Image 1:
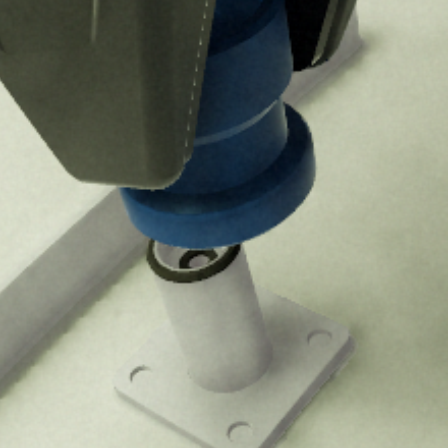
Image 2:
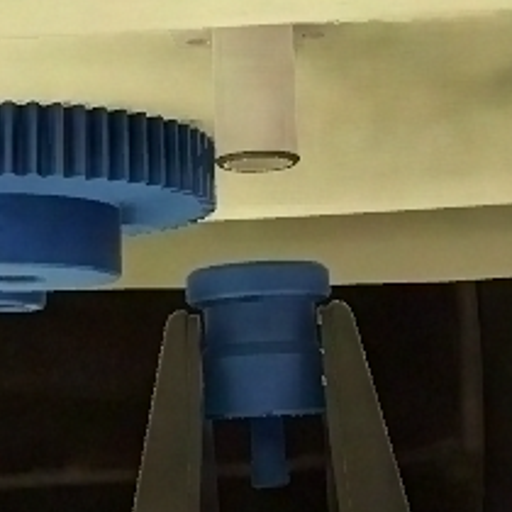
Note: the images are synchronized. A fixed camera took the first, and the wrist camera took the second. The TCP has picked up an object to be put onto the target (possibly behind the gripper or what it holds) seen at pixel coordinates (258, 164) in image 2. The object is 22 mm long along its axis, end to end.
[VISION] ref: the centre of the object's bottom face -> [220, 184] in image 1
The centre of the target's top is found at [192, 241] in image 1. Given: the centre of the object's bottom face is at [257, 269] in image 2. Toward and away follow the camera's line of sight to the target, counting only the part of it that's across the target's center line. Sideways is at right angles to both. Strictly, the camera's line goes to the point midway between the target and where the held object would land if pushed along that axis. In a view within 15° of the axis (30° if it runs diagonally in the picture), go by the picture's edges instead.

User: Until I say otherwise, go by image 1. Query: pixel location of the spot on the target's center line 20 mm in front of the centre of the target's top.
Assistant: [137, 38]
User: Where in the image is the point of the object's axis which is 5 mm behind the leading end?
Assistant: [207, 129]
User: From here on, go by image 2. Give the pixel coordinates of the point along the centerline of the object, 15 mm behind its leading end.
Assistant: [265, 414]
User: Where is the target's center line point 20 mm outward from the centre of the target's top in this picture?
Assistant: [266, 365]
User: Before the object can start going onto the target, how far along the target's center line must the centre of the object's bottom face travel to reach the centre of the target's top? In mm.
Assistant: 10 mm
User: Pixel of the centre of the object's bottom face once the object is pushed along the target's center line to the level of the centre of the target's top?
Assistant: [253, 177]
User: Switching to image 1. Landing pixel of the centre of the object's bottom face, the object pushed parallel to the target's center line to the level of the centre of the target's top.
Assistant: [244, 276]
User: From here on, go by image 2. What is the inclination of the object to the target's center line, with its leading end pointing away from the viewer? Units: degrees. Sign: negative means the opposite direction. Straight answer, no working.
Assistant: +0.7
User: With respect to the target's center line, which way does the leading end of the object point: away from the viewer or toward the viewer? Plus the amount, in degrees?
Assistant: 0.7 degrees away
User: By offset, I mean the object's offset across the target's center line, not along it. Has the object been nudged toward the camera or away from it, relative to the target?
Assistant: Away from it
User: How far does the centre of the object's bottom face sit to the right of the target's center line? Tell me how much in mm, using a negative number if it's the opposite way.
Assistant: -1
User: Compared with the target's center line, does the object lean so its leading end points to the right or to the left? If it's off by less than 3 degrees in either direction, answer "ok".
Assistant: ok
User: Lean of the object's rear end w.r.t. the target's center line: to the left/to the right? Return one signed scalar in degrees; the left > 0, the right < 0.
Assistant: -1.1
